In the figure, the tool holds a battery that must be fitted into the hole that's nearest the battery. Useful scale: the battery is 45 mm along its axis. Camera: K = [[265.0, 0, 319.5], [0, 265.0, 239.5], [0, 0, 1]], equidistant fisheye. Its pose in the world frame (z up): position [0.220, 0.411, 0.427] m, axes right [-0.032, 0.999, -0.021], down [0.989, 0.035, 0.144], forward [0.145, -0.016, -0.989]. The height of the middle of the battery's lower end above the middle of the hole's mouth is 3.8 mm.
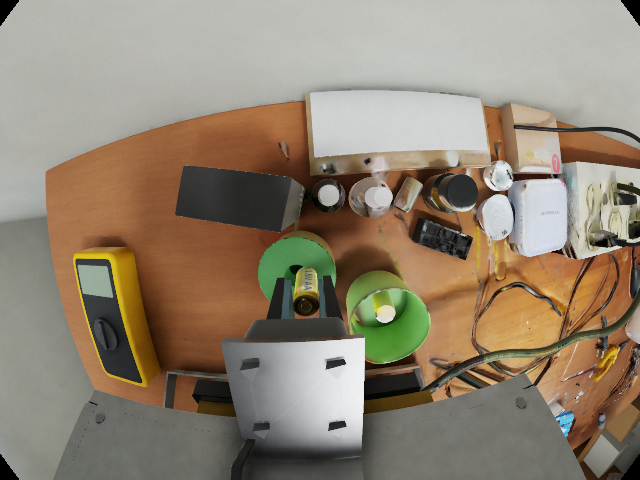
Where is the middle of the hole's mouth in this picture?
(296, 276)

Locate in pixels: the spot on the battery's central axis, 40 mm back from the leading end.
(306, 302)

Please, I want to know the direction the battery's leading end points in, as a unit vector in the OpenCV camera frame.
[-0.04, -0.24, 0.97]

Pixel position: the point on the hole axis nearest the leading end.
(295, 277)

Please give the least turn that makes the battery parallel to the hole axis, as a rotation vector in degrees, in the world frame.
[4, -5, 0]

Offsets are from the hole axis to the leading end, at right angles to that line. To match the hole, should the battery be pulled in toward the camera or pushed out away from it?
Pushed out

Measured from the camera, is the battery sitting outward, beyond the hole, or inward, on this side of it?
Inward

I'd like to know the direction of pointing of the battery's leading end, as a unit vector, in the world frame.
[-0.09, -0.07, -0.99]

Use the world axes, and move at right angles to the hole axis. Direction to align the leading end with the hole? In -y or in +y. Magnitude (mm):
-y, 7 mm

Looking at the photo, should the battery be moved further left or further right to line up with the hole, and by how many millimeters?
Further left, 7 mm

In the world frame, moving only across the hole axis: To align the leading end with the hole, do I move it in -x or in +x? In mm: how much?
+x, 2 mm

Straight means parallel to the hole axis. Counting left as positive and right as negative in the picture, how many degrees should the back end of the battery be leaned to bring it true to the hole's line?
5°

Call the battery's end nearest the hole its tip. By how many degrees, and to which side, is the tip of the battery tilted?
5° to the left

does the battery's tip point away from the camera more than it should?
no
